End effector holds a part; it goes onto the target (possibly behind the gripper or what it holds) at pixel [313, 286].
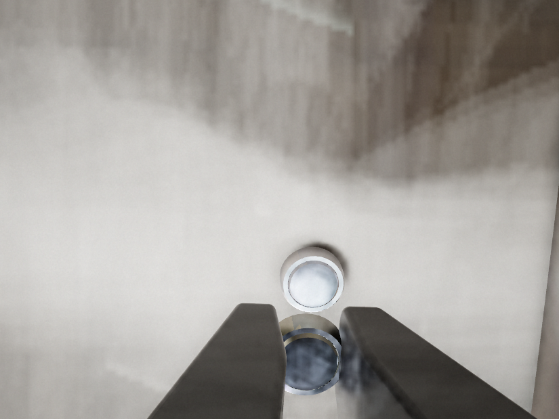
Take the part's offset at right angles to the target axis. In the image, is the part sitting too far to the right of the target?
No
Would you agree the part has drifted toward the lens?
Yes
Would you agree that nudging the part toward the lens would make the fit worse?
Yes
